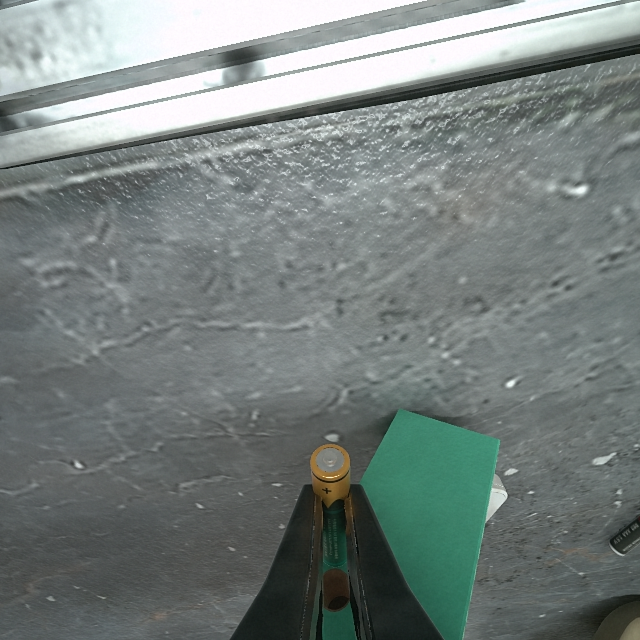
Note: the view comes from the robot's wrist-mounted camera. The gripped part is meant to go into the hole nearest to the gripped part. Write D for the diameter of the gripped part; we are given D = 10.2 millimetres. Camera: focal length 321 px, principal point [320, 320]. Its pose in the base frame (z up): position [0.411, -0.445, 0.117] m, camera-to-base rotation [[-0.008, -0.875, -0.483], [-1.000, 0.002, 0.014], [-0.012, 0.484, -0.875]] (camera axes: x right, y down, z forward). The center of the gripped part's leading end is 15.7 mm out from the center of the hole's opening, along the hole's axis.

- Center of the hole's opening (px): [334, 589]
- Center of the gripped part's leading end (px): [335, 550]
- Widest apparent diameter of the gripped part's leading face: 35 px
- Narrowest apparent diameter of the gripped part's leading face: 32 px
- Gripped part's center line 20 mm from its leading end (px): [333, 513]
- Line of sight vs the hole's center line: 22°
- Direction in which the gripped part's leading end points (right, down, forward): [0.05, 0.88, 0.48]
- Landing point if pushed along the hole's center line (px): [340, 574]
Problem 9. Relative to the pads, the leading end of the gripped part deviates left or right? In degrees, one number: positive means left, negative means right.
-1
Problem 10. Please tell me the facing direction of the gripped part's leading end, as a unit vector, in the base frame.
[-1.00, -0.04, 0.00]
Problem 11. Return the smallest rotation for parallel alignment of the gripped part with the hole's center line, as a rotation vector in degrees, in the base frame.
[0, 0, 6]
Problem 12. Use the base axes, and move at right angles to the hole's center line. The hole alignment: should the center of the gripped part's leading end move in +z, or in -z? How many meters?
0.0041 m +z
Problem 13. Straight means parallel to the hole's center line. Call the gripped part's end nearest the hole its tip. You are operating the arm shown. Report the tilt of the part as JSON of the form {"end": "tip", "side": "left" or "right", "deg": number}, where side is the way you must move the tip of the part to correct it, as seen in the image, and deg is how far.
{"end": "tip", "side": "right", "deg": 5}
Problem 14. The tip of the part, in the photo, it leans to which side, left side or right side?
left
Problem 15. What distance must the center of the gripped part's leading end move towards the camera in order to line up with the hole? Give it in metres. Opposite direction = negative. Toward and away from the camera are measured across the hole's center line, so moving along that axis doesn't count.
+0.0034
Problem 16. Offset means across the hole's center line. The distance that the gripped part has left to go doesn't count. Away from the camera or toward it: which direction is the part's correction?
Toward the camera.
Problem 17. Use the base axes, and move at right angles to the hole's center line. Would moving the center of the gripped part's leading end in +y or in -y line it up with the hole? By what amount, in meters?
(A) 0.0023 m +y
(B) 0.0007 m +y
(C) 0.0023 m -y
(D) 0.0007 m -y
A
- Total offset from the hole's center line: 0.0047 m
